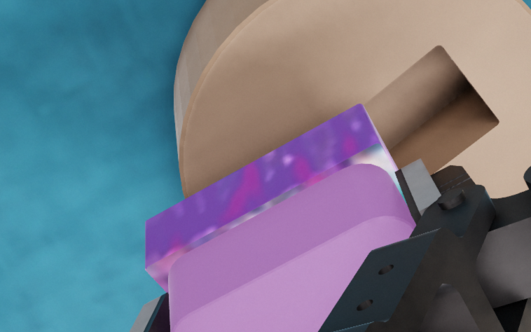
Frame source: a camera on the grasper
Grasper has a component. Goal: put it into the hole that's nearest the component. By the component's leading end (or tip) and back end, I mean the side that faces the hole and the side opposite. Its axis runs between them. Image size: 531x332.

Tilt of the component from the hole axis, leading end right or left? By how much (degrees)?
Right, 1 deg

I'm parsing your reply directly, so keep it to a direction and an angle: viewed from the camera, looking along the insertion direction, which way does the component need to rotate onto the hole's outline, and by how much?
counterclockwise 12°

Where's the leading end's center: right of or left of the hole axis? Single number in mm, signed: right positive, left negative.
-29.4

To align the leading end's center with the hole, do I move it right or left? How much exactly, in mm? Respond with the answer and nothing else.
Right, 29.4 mm

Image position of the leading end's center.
[280, 206]

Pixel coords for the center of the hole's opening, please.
[379, 156]

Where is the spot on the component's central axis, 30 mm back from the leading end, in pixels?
[299, 282]

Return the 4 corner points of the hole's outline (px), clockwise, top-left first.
[256, 191], [439, 43], [501, 122], [327, 254]

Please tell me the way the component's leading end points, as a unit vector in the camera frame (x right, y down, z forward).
[-0.18, -0.59, 0.79]

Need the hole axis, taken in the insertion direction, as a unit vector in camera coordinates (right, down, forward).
[-0.19, -0.58, 0.80]

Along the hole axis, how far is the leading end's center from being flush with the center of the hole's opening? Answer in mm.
15.7 mm

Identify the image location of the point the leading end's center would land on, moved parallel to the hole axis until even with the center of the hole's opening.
[271, 174]

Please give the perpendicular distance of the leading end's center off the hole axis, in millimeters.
30.3 mm
